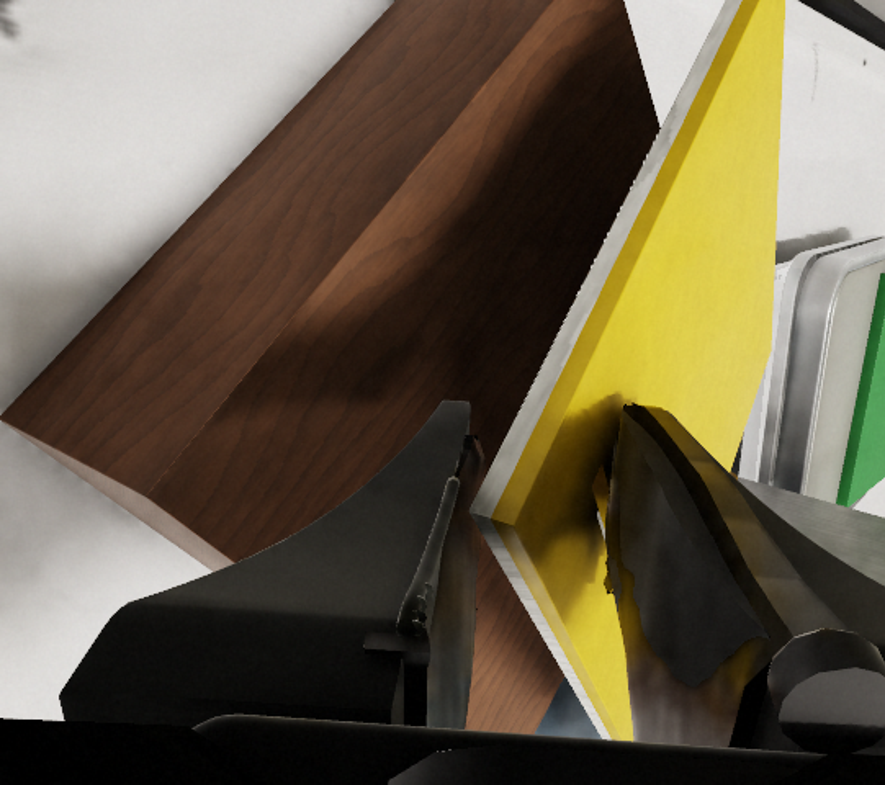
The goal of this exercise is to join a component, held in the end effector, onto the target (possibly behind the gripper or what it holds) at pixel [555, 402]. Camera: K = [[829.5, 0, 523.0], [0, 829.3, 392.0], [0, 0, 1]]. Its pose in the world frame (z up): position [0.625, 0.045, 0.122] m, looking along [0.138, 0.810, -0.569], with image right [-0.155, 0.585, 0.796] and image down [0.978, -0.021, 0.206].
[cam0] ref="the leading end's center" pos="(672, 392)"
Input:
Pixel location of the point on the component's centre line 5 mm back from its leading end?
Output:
(695, 397)
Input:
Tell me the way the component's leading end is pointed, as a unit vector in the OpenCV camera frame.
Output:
[-0.89, -0.22, 0.40]
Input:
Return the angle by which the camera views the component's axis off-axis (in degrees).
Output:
77°
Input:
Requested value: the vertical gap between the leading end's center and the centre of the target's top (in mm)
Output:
23.2 mm
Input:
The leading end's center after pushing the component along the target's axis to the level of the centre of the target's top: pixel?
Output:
(577, 370)
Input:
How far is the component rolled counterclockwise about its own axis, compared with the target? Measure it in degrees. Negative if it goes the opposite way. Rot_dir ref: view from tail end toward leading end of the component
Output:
0
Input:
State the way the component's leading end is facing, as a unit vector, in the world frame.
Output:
[-0.02, -0.20, -0.98]
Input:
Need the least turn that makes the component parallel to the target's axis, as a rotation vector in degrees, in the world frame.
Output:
[11, -1, 0]
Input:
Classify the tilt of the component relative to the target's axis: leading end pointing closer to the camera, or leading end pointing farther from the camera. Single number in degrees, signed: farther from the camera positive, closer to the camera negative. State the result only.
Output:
-11
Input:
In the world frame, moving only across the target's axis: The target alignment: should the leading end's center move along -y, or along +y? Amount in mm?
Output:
-y, 6.8 mm
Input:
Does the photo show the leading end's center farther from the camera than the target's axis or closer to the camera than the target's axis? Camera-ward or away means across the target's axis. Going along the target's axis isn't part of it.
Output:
Farther
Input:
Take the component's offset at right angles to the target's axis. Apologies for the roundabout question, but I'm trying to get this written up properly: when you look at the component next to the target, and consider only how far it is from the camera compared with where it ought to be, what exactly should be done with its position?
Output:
Move it closer to the camera
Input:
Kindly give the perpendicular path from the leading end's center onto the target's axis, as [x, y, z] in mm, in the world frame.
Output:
[6.9, -6.8, 0.0]
